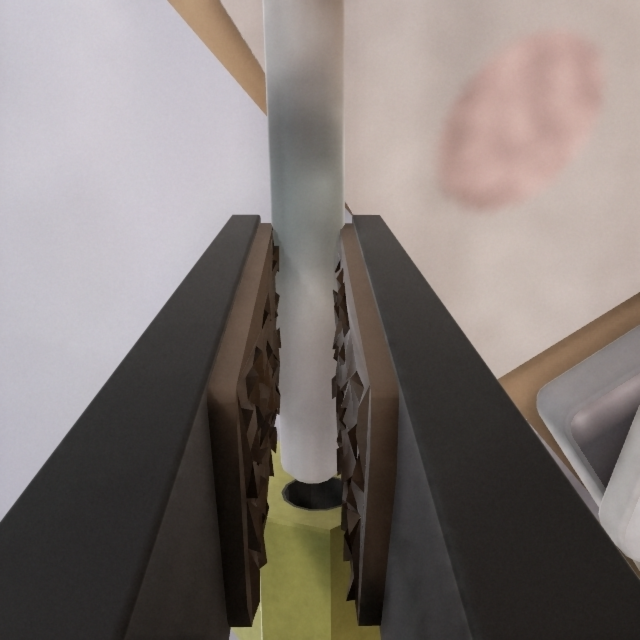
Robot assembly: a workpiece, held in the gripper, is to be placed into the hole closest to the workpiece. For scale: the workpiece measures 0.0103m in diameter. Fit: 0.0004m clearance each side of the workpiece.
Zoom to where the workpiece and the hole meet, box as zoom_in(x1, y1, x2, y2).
zoom_in(140, 210, 500, 570)
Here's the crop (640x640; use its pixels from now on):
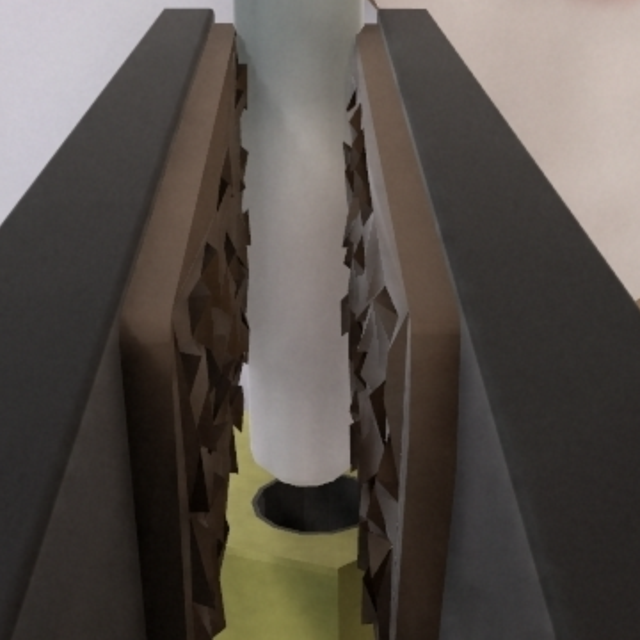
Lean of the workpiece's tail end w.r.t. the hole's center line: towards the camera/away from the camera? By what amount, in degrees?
Towards, 7°
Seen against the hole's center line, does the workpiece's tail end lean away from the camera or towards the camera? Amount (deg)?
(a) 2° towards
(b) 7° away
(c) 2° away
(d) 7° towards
d
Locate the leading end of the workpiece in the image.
(307, 466)
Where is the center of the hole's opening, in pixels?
(316, 500)
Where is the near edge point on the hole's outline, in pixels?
(317, 532)
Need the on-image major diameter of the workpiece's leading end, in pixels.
102 px
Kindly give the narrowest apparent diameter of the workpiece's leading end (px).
57 px
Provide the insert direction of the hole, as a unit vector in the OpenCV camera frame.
[0.01, 0.98, 0.18]
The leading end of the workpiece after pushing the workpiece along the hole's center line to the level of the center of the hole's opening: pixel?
(308, 501)
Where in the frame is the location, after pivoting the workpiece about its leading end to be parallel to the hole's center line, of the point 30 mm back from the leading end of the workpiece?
(303, 137)
